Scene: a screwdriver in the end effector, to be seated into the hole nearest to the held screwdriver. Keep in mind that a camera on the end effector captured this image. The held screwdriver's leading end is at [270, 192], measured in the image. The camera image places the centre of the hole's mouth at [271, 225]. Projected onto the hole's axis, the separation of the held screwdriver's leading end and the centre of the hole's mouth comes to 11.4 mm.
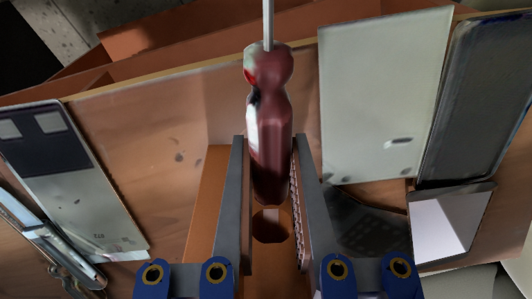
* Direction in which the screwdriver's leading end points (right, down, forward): [0.02, 0.66, 0.75]
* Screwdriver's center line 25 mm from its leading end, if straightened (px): [271, 155]
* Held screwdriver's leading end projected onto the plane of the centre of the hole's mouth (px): [270, 207]
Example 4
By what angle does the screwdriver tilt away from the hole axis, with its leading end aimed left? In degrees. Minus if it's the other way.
-1
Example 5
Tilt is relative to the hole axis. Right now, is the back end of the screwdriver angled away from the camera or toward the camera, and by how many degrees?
Toward the camera, 12 degrees
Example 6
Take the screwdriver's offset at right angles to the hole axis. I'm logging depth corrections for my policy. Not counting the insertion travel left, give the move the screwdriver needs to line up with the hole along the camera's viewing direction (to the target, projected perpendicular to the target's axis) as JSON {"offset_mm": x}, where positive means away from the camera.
{"offset_mm": -12.2}
